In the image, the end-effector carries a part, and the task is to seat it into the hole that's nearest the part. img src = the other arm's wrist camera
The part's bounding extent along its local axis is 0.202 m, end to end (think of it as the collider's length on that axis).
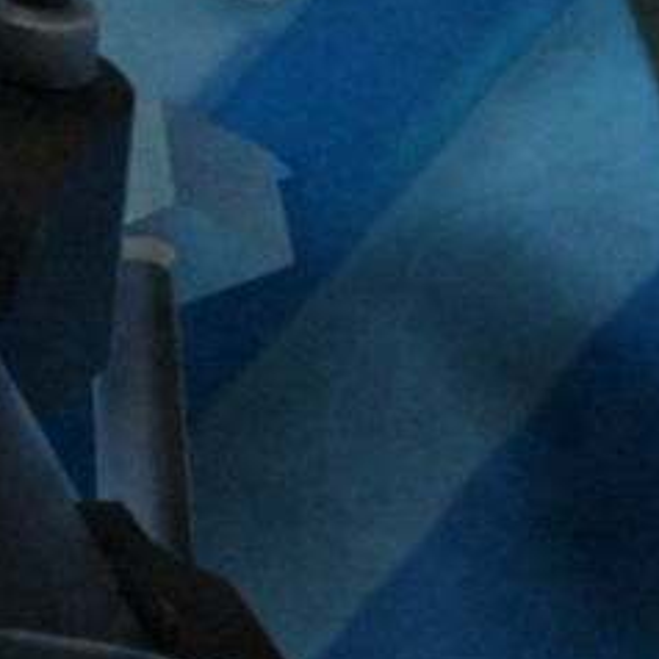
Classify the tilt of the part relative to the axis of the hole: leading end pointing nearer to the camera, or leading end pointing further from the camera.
Further

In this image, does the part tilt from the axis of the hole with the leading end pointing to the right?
Yes

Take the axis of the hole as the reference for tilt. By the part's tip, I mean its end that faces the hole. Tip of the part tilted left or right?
Right
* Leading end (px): [131, 279]
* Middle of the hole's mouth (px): [131, 257]
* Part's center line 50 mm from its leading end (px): [139, 418]
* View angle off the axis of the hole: 63 deg
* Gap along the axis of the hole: 8.2 mm
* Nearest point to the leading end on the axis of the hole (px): [134, 279]
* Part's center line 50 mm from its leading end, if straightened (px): [150, 423]
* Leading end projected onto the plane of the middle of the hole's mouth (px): [129, 257]
